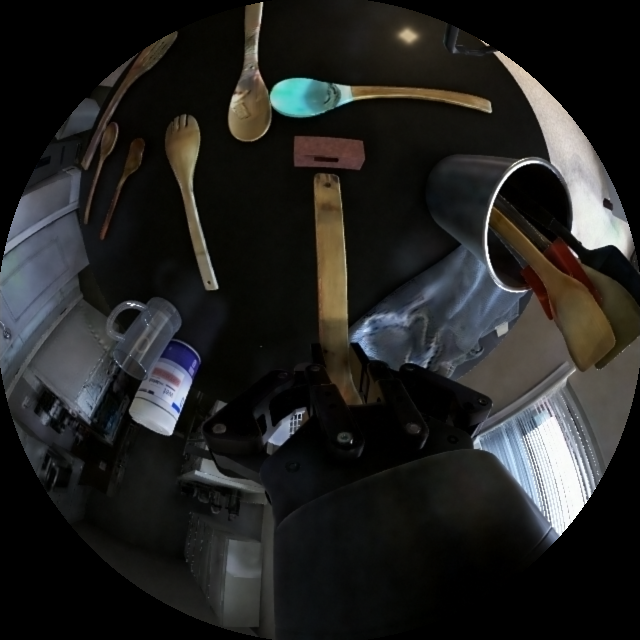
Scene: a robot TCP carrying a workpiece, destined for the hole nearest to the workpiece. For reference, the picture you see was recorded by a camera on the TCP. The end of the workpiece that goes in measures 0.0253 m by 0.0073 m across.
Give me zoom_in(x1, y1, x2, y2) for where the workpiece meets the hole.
zoom_in(250, 120, 390, 260)
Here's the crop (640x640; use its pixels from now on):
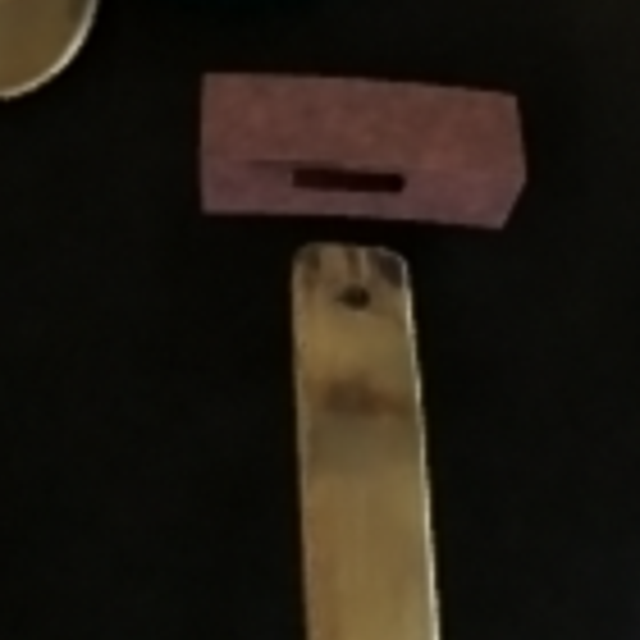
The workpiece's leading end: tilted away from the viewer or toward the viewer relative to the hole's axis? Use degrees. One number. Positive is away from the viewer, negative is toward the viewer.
14
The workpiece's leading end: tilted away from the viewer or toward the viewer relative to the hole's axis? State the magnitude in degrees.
away, 14°
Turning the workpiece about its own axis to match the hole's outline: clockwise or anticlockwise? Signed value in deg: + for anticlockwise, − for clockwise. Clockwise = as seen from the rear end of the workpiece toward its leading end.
3
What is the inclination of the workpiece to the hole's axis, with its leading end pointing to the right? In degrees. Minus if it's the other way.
-1
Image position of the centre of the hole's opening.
(348, 181)
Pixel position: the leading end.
(349, 251)
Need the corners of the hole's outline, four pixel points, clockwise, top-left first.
(290, 168), (409, 174), (403, 195), (287, 189)
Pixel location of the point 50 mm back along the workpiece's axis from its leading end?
(359, 423)
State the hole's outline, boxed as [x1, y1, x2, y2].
[287, 168, 409, 195]
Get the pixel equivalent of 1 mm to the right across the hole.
4.4
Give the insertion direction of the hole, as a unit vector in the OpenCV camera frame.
[-0.01, -1.00, -0.09]
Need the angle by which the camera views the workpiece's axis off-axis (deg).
44°
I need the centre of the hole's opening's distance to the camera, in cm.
25.2 cm
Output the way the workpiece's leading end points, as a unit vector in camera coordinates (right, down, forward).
[-0.02, -0.99, 0.15]
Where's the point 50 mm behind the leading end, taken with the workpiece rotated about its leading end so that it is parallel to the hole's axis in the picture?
(354, 450)
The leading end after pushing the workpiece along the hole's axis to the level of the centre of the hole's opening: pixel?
(347, 181)
